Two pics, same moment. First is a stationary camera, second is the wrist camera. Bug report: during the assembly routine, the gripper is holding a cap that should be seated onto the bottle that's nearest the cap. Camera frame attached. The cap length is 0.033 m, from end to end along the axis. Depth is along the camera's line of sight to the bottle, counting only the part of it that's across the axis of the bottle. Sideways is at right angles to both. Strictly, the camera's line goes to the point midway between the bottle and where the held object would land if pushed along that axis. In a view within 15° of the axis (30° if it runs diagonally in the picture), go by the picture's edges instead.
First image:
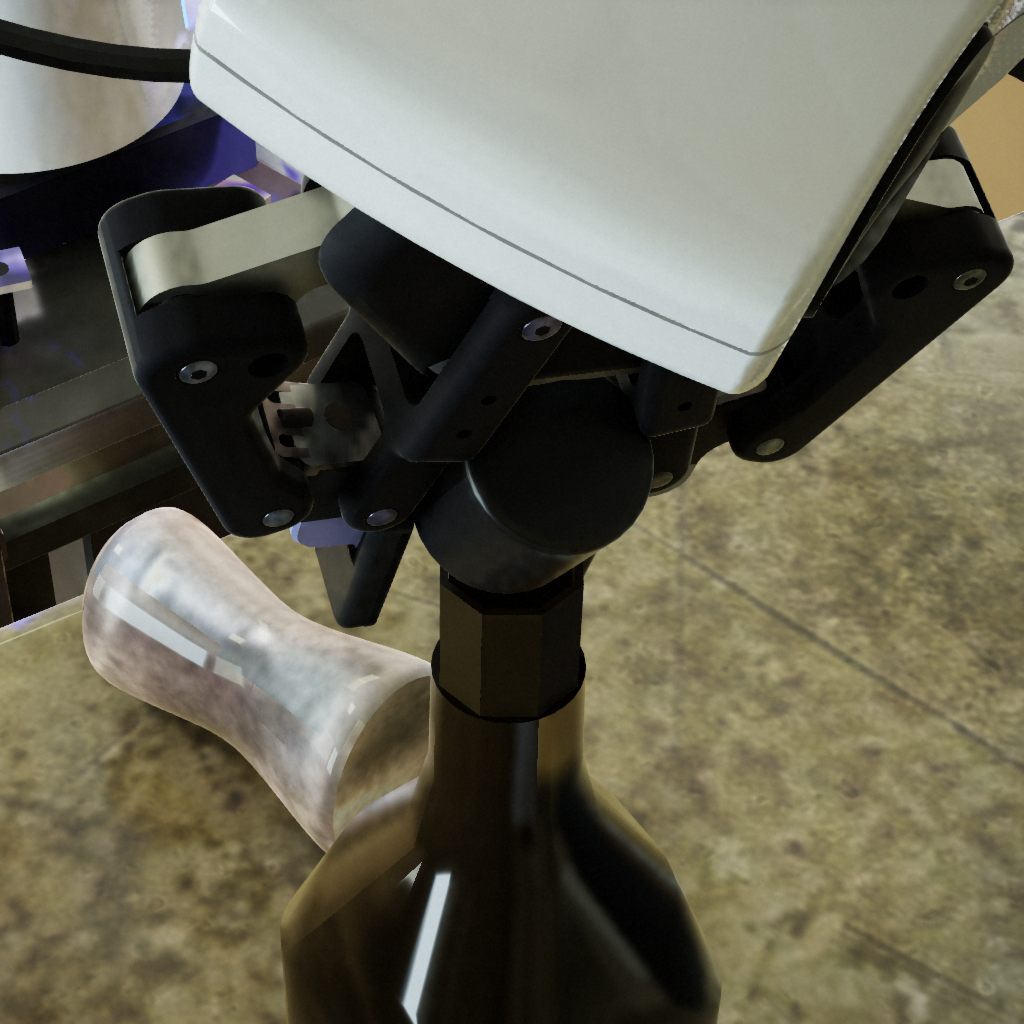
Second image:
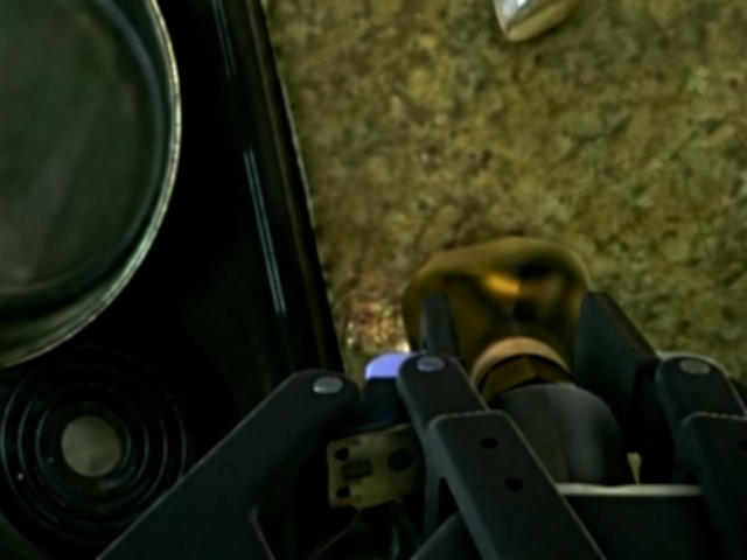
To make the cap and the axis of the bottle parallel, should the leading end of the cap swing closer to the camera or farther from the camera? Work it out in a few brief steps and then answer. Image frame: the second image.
Leading end at [538, 431]
10 mm back along its center line: [547, 472]
If it were straight, that would be at [543, 446]
The difference has a component of 28.9 px farther from the camera
At about 5.11 px/mm, that's 28.9 / 5.11 = 5.7 mm
Its rear end leans asin(5.7 / 10) = 35° that way, so its leading end points closer to the camera
Answer: Farther

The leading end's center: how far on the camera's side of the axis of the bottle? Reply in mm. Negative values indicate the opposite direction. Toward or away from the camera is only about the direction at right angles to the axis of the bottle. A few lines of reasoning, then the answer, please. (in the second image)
The second image: leading end at [538, 431], bottle at [538, 433]
The first image: leading end at [498, 503], bottle at [511, 562]
Let g be the gap along the axis, d the offset away from the second image's camera, and s the offset to the right in the second image
s ≈ 0.1 mm
In the second image it looks -0.4 mm out along the axis: 0.3 g + 0.95 d = -0.4
In the first image it looks 9.6 mm out along the axis: 0.7 g - 0.52 d + 0.48 s = 9.6
Solving: g = 10.8 mm, d = -3.8 mm
Answer: 3.8
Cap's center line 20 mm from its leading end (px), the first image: [536, 474]
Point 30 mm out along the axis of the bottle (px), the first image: [515, 430]
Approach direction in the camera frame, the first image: [-0.02, 0.72, 0.70]
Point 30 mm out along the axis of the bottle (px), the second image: [557, 482]
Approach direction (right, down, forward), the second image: [0.12, -0.08, 0.99]
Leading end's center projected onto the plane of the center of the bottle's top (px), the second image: [532, 417]
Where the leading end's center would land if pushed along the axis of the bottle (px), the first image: [497, 549]

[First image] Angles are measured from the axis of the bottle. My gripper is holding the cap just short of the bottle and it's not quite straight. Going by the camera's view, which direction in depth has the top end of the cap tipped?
Toward the camera

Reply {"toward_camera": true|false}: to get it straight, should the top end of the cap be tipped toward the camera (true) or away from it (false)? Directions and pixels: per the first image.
{"toward_camera": false}
